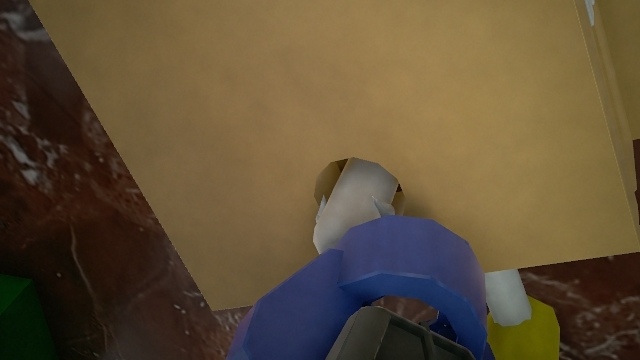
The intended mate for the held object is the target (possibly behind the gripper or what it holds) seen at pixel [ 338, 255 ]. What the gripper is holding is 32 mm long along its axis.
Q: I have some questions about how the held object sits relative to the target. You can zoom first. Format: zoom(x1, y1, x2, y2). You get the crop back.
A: zoom(250, 50, 560, 360)
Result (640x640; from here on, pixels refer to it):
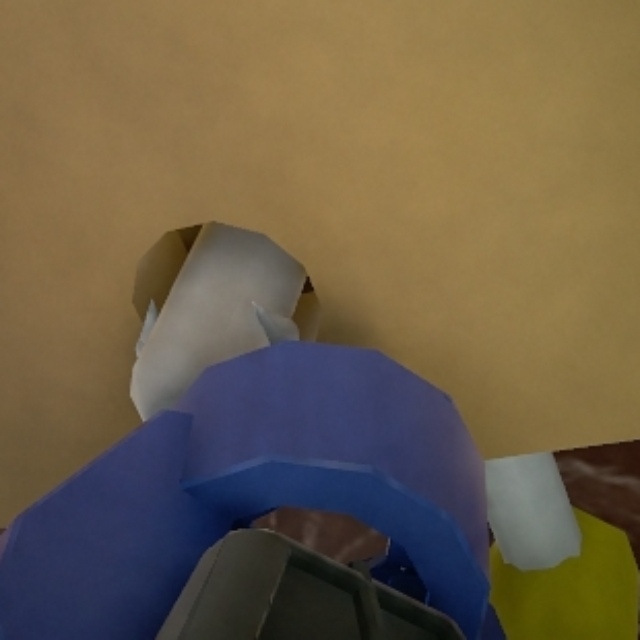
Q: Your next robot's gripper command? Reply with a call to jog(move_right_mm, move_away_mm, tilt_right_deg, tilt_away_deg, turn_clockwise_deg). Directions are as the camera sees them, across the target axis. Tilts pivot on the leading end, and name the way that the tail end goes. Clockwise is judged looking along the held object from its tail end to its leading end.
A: jog(-9.6, 2.7, -7, 4, 0)
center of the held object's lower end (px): [316, 472]
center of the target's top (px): [181, 423]
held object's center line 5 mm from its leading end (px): [311, 521]
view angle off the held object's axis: 39 deg
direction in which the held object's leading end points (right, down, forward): [0.15, -0.52, 0.84]
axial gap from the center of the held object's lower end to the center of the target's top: 3 mm
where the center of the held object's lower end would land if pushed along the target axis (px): [324, 445]
